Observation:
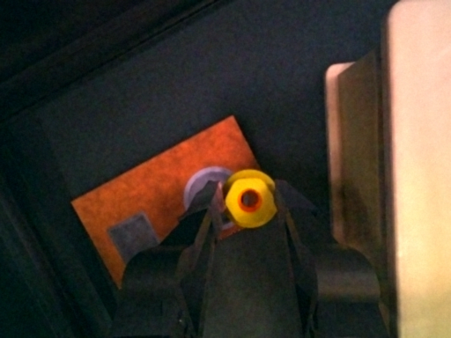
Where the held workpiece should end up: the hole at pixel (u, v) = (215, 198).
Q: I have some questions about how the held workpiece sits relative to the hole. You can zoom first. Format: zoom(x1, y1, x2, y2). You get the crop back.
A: zoom(130, 80, 360, 310)
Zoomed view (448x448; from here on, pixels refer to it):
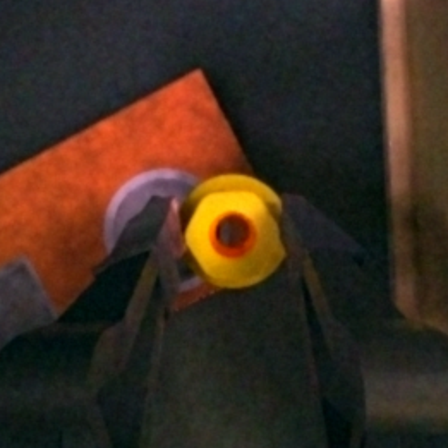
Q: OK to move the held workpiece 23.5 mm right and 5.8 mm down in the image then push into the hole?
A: Not yet. That move goes the wrong way. Tilt the held workpiece's back end 5° down in the image, pivoting on its leading end. Shift the held workpiece 23.5 mm left and 5.8 mm down in the image. Then slide it straight in.
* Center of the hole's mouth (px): [166, 231]
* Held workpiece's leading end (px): [232, 230]
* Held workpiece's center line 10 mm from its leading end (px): [232, 233]
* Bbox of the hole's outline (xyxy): [112, 178, 219, 284]
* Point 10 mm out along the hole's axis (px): [162, 237]
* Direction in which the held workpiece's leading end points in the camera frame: [0.10, -0.01, 1.00]
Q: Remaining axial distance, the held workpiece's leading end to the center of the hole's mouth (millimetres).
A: Unclear from nearly end-on: probably 17 to 40 mm. A side view would settle it.
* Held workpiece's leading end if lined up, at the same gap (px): [156, 247]
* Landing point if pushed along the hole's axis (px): [232, 216]
